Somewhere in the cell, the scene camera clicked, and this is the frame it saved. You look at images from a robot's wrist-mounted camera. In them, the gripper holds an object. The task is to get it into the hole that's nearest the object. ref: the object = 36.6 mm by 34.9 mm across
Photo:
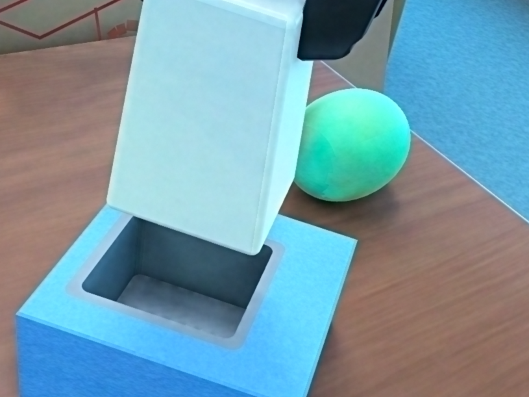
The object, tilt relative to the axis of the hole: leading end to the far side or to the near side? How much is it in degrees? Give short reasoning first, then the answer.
Leading end at (205,192)
30 mm back along its center line: (224,83)
If it were straight, that would be at (222,82)
The difference has a component of 1.0 px to the near side
At about 2.26 px/mm, that's 1.0 / 2.26 = 0.4 mm
Its back end leans asin(0.4 / 30) = 1° that way, so its leading end points to the far side
Answer: Far side, 1°
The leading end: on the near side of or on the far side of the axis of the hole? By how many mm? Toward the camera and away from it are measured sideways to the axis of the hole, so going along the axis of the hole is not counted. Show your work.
Leading end at (205,192), hole at (183,267)
Gap along the axis ≈ 30.0 mm
Pushed straight in, it lands at (192,281)
Its miss has a component of 13.0 px to the near side
Scale that way ≈ 2.54 px/mm
Offset = 13.0 / 2.54 = 5.1 mm
Answer: Near side, 5.1 mm
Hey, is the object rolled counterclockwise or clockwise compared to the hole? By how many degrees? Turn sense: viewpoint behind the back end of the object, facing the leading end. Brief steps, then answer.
Across its leading end, its midline runs from (134,168) to (277,216)
Matched to the hole, that would run from (134,167) to (277,216)
So it's rolled about 1° counterclockwise
Answer: Counterclockwise, 1°
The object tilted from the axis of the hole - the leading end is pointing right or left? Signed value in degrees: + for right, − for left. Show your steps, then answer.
Leading end at (205,192)
30 mm back along its center line: (224,83)
If it were straight, that would be at (222,82)
The difference has a component of 2.0 px right
At about 4.67 px/mm, that's 2.0 / 4.67 = 0.4 mm
Its back end leans asin(0.4 / 30) = 1° that way, so its leading end points left
Answer: -1
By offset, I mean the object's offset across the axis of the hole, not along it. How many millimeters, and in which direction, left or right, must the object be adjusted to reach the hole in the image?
2.9 mm, left
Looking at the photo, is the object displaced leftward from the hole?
No
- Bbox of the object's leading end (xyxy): [102, 133, 295, 260]
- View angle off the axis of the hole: 47°
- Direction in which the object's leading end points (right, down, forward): [-0.22, 0.73, 0.64]
